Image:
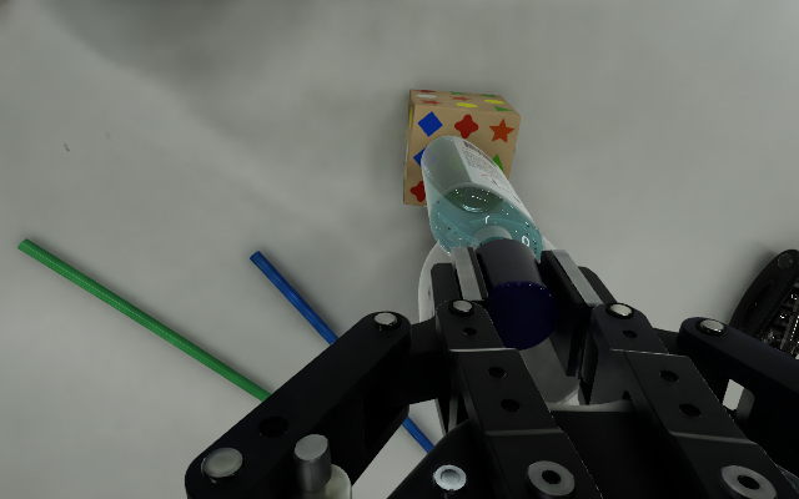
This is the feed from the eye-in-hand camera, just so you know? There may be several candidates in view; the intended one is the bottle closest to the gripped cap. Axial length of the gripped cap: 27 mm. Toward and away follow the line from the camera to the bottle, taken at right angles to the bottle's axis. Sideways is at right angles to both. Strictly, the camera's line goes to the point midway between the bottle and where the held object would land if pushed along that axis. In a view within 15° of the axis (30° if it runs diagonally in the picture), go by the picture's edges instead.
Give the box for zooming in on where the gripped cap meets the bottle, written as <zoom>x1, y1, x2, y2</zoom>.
<zoom>420, 220, 600, 400</zoom>
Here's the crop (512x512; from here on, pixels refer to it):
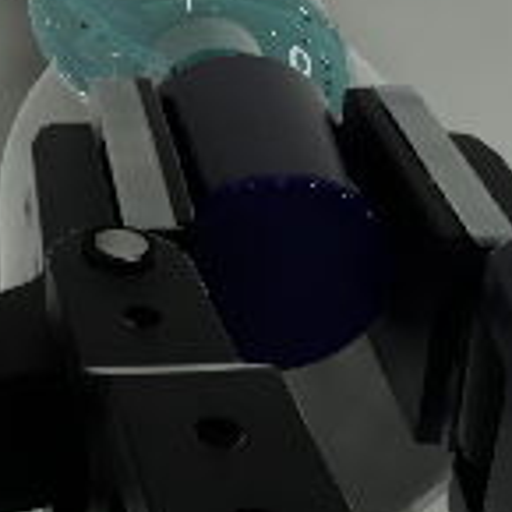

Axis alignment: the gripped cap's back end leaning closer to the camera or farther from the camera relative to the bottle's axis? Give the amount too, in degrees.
Farther, 3.9 degrees

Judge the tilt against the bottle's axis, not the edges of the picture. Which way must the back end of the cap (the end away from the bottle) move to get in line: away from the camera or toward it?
Toward it

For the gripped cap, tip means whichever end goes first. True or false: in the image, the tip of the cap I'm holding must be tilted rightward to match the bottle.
False

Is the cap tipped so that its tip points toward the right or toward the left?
Its tip points toward the right.

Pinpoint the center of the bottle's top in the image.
(204, 72)

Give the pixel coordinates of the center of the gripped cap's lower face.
(230, 143)

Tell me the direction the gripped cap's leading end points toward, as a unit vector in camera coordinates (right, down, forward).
[0.00, -0.49, 0.87]

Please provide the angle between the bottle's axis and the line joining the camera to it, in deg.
26.2 degrees

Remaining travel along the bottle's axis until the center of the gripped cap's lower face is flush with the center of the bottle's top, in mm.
21.5 mm

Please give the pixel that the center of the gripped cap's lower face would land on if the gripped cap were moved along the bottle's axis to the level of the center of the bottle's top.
(200, 68)

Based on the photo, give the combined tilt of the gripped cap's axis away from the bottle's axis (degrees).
4.5 degrees

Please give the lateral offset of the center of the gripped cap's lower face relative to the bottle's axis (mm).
0.9 mm
